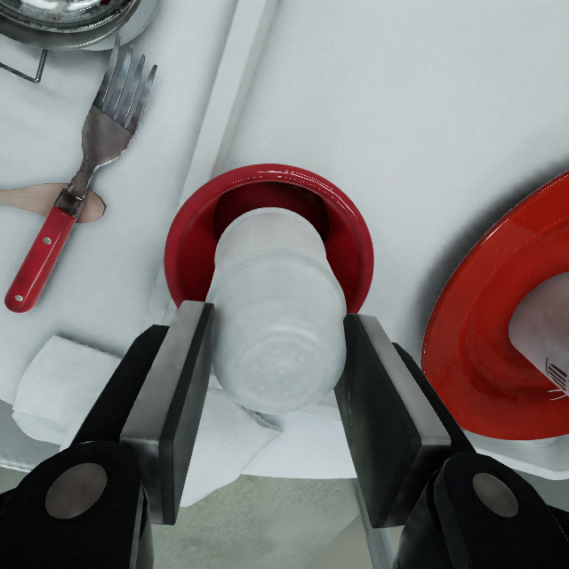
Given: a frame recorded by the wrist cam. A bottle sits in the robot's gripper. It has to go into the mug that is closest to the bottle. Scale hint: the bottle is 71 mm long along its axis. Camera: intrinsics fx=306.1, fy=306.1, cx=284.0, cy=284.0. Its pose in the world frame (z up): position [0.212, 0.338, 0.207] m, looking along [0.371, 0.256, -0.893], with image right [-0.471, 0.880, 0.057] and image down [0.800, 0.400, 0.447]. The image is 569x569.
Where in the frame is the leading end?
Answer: [271, 262]

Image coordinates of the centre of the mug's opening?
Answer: [269, 275]

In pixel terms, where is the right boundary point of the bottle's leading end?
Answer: [325, 260]

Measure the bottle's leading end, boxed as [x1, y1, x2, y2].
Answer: [215, 206, 325, 311]

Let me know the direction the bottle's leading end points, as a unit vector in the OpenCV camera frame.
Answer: [-0.07, -0.39, 0.92]

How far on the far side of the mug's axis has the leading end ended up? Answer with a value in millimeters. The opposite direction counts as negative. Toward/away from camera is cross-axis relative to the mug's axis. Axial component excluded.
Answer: -7.4

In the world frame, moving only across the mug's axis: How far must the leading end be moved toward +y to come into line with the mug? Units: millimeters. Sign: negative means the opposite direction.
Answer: +2.9

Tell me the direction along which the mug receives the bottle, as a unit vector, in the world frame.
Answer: [0.00, 0.00, -1.00]

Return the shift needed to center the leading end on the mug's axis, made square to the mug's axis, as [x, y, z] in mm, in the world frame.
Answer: [6.8, 2.9, 0.0]

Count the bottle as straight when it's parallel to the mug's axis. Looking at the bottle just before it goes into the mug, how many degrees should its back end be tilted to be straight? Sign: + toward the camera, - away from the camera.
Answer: -4°

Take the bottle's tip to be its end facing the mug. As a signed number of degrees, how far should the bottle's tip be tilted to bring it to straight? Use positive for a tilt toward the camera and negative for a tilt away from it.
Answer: +4°

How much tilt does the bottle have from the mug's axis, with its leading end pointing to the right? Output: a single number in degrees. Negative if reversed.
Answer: -1
